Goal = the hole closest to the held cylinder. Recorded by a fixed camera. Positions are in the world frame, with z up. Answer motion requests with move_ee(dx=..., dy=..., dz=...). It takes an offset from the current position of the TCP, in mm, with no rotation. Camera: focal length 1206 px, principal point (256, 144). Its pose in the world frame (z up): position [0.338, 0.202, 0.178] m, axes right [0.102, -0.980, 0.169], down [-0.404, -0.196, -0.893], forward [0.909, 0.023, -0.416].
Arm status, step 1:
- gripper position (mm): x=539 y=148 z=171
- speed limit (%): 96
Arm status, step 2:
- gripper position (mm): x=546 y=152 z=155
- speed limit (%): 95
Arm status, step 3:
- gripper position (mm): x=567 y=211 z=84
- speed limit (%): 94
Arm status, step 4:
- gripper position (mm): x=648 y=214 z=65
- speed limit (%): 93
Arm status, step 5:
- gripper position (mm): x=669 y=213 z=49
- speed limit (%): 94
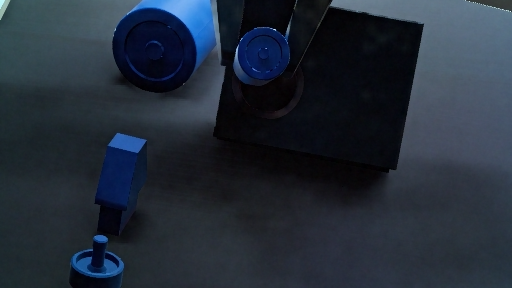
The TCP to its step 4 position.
move_ee(dx=-21, dy=1, dz=16)
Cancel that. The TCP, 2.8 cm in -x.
move_ee(dx=-28, dy=0, dz=0)
